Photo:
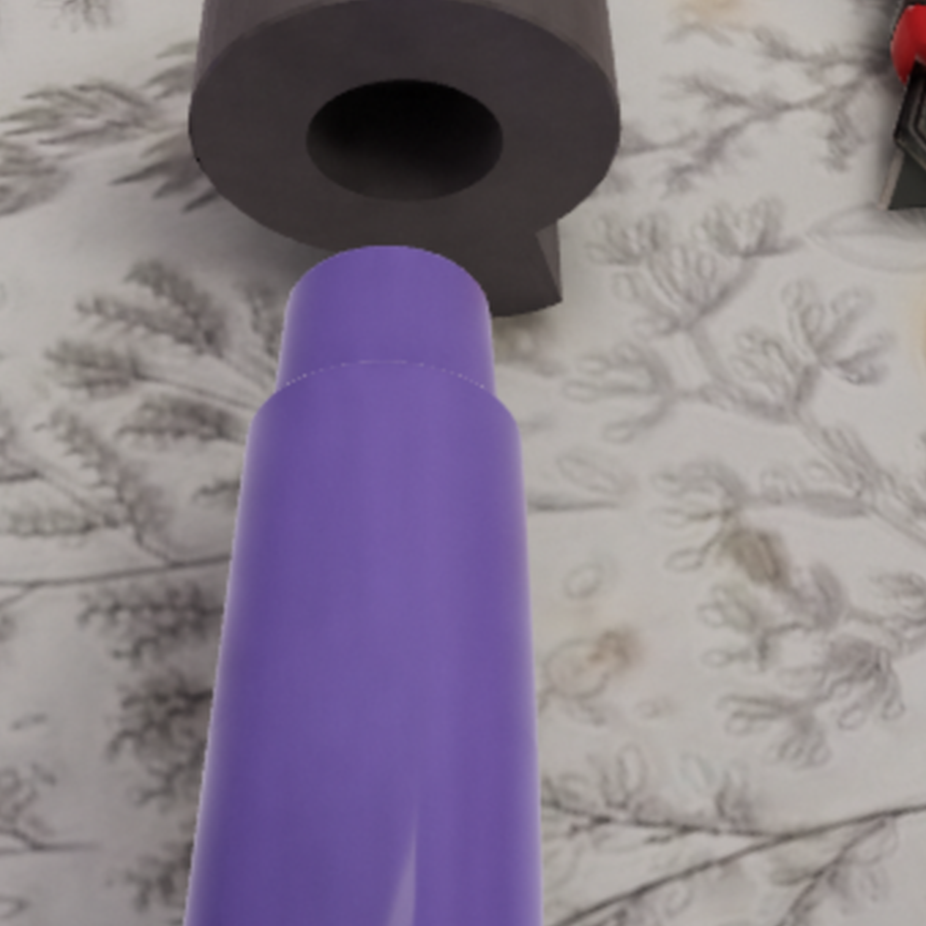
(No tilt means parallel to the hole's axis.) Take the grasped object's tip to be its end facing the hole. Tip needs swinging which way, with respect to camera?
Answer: Toward the camera.
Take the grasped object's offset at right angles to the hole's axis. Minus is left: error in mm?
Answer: -1.8 mm
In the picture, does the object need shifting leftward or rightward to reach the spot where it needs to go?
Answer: It needs shifting rightward.
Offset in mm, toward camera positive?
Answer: 2.9 mm
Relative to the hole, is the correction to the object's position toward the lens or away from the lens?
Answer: Away from the lens
